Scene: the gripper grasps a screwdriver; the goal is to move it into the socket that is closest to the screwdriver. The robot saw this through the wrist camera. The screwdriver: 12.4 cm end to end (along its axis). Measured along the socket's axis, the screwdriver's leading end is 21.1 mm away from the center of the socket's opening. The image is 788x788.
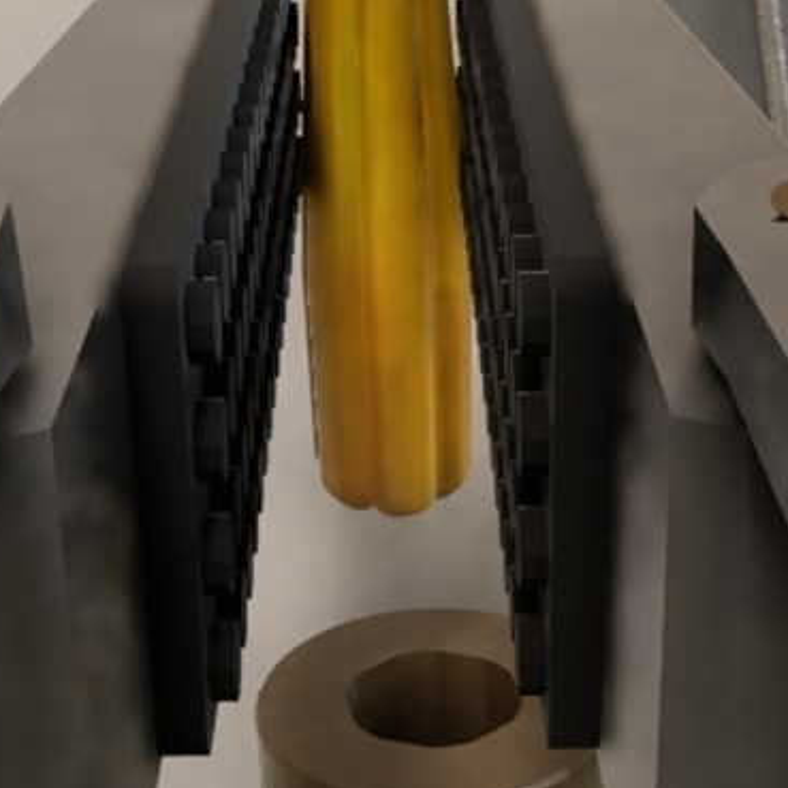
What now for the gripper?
Tilt the screwdriver's back end 17° farther from the camera, pivoting on its leading end. Move the screwdriver 2.8 mm right. Then guide it straight in.

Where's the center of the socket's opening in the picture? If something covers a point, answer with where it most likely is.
(433, 697)

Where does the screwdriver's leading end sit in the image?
(393, 477)

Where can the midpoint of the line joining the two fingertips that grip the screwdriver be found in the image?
(378, 53)

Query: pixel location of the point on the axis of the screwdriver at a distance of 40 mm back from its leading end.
(376, 46)

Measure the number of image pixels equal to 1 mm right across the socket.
11.7

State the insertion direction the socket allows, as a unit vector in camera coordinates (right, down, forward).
[0.03, 0.92, 0.38]

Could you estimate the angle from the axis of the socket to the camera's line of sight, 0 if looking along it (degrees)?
57°

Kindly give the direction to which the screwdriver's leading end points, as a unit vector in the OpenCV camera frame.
[0.03, 0.77, 0.64]

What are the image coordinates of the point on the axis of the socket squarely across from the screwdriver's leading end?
(427, 475)

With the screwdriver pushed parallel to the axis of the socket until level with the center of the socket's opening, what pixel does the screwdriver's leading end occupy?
(400, 699)
